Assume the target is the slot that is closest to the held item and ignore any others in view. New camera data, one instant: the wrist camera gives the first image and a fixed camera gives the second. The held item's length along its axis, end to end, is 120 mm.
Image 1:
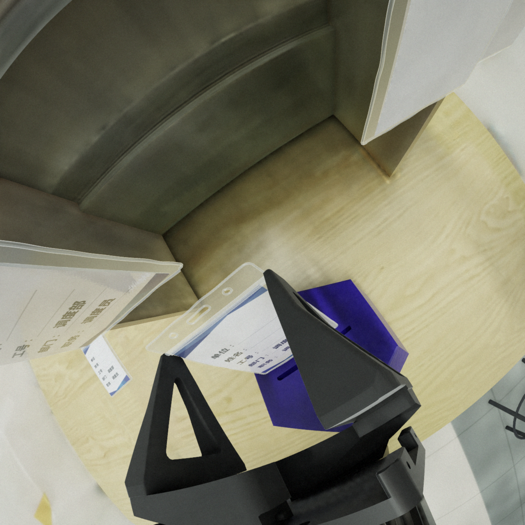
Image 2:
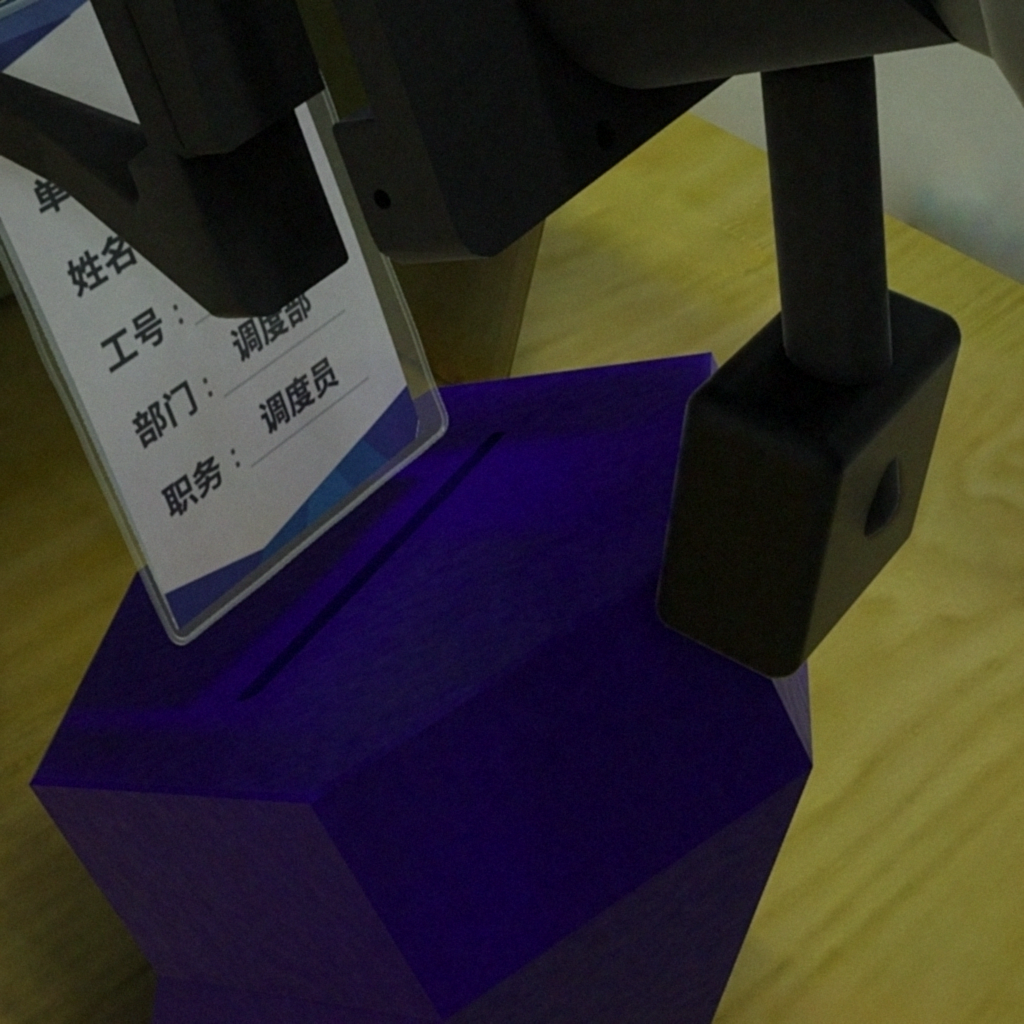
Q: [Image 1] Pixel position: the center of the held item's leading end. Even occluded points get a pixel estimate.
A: [300, 351]
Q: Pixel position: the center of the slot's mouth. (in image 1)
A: [312, 356]
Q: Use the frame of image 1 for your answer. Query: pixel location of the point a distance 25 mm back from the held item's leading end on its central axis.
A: [286, 347]
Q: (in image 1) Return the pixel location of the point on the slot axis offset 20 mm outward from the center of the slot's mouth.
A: [299, 352]
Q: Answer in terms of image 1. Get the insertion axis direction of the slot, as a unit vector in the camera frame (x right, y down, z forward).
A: [0.64, 0.41, 0.65]
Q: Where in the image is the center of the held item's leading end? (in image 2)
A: [323, 535]
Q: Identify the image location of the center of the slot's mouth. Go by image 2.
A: [381, 557]
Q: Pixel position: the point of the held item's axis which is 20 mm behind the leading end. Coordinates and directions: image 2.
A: [282, 433]
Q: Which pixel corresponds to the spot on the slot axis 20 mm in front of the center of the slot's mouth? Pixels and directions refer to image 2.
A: [328, 462]
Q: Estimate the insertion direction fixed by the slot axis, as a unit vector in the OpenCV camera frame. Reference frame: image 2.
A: [0.43, 0.81, 0.40]
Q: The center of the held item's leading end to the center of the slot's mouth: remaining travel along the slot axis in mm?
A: 8.2 mm
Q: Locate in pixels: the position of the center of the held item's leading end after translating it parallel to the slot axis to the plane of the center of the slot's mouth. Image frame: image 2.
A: [345, 573]
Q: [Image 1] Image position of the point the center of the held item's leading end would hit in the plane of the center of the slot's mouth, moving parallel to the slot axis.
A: [305, 353]
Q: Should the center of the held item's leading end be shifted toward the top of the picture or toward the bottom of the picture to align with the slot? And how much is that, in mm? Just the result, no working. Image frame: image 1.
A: 0.5 mm down
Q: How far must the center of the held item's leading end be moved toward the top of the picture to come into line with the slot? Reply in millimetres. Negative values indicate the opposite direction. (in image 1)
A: -0.5
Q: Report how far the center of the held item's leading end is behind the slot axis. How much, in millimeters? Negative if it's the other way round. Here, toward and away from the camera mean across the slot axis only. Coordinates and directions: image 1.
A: 7.1
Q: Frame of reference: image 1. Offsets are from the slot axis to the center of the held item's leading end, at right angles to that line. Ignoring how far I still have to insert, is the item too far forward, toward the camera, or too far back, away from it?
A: It's too far back.
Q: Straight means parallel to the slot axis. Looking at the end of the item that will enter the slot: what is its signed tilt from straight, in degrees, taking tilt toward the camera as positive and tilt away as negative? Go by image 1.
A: -7°
